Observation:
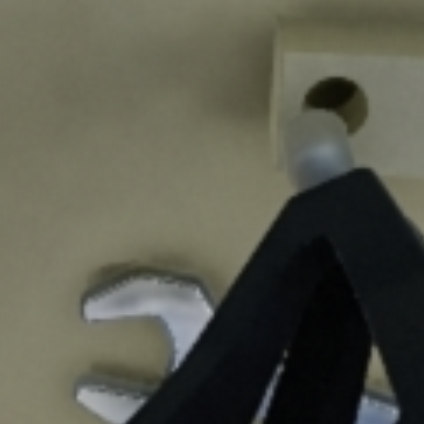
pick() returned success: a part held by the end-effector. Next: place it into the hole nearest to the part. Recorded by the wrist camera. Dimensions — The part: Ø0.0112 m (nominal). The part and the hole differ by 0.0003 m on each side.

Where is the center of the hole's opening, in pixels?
[335, 108]
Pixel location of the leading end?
[313, 133]
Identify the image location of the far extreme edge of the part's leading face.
[320, 157]
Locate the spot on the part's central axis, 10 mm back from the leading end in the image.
[322, 175]
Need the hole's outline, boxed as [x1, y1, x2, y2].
[302, 77, 368, 139]
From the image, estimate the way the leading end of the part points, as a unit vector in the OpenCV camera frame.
[-0.10, -0.56, 0.82]
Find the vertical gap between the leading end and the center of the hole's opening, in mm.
9
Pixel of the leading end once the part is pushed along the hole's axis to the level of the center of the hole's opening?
[309, 114]
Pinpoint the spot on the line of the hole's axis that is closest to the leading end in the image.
[340, 127]
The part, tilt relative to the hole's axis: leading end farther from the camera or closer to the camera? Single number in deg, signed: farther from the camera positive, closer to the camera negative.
-20
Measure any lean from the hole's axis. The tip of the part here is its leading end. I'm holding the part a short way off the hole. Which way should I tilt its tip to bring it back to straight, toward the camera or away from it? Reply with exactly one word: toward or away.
away
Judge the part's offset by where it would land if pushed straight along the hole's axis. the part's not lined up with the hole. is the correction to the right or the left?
to the right
